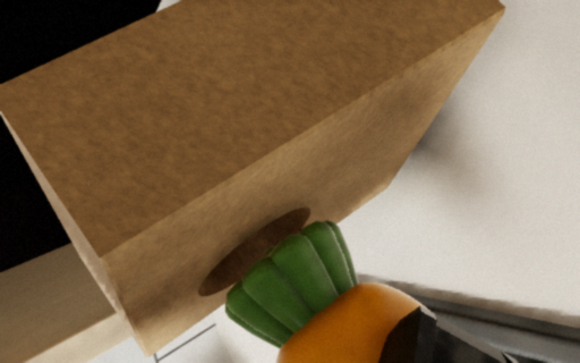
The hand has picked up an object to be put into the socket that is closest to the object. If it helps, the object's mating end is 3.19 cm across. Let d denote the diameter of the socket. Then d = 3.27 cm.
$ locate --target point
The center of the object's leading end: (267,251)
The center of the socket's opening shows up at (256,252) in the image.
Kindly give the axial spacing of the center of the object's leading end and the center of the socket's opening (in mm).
2.7 mm

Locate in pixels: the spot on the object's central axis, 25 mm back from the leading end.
(338,341)

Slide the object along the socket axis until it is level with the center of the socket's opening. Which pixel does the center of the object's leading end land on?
(260,241)

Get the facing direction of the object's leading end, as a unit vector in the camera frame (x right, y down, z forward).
[-0.62, -0.74, 0.26]

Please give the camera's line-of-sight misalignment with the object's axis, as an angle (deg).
79°

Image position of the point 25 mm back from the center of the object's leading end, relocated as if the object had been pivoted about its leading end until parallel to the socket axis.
(337,342)

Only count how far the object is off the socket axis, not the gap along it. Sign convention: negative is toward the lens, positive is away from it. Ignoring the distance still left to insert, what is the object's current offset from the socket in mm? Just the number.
-6.2

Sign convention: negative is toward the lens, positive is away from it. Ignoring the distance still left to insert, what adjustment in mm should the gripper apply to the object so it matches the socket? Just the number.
6.2
